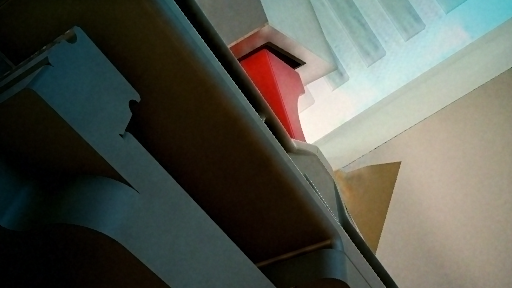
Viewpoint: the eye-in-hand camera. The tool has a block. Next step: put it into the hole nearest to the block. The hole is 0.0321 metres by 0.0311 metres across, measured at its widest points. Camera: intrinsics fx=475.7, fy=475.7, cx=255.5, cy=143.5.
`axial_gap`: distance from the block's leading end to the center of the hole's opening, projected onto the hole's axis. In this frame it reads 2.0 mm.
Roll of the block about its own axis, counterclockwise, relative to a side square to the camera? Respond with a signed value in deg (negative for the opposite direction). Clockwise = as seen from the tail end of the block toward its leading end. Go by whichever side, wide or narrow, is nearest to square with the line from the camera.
+23
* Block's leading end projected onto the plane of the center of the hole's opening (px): [247, 74]
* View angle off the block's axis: 63°
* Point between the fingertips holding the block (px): [276, 174]
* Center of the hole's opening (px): [249, 75]
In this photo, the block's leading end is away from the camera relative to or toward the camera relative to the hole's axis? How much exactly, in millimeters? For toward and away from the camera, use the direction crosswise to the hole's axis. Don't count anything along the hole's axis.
1.9 mm toward
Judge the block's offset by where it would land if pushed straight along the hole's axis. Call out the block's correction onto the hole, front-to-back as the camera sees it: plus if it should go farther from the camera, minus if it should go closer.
+1.9 mm
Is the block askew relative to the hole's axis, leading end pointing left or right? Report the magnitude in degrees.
3° right
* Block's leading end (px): [248, 78]
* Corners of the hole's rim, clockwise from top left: [192, 86], [266, 44], [301, 64], [235, 99]
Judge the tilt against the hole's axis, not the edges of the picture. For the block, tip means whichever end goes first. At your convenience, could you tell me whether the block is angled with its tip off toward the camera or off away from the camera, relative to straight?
Away
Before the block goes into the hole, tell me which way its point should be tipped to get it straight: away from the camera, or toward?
Toward
